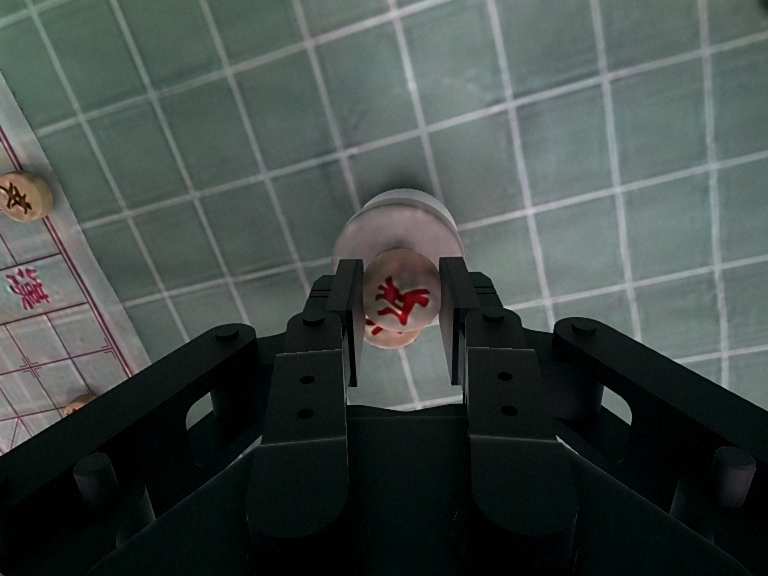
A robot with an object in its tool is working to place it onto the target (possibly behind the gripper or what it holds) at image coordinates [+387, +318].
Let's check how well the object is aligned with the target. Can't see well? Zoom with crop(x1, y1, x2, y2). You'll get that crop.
crop(270, 120, 570, 420)
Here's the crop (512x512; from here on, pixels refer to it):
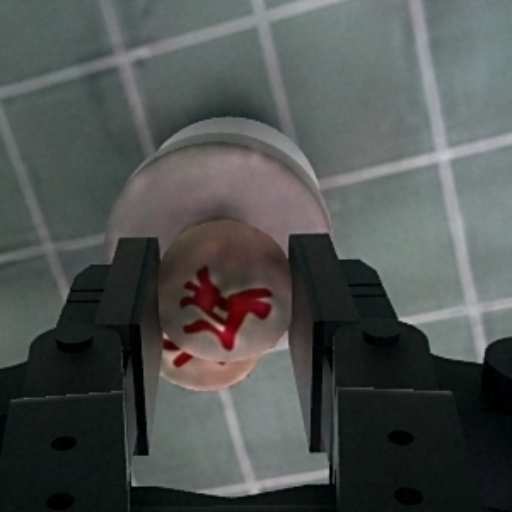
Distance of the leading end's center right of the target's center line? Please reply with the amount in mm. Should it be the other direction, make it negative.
2.0
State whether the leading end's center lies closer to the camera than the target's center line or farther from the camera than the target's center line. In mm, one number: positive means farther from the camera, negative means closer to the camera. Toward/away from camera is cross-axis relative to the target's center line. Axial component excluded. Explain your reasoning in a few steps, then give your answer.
Leading end at [224, 279], target at [200, 338]
Gap along the axis ≈ 5.3 mm
Pushed straight on, it lands at [226, 268]
Its miss has a component of 73.7 px closer to the camera
Scale that way ≈ 4.69 px/mm
Offset = 73.7 / 4.69 = 15.7 mm
=> -15.7
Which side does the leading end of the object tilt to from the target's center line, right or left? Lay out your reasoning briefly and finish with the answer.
Leading end at [224, 279]
10 mm back along its center line: [225, 306]
If it were straight, that would be at [219, 301]
The difference has a component of 6.6 px right
At about 5.73 px/mm, that's 6.6 / 5.73 = 1.2 mm
Its tail end leans asin(1.2 / 10) = 7° that way, so its leading end points left
=> left
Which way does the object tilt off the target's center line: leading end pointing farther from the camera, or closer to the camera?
closer
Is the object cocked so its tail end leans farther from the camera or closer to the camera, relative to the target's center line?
farther
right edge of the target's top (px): [261, 352]
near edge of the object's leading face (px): [239, 219]
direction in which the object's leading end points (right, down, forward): [0.02, -0.49, 0.87]
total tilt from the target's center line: 8°
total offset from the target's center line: 15.9 mm
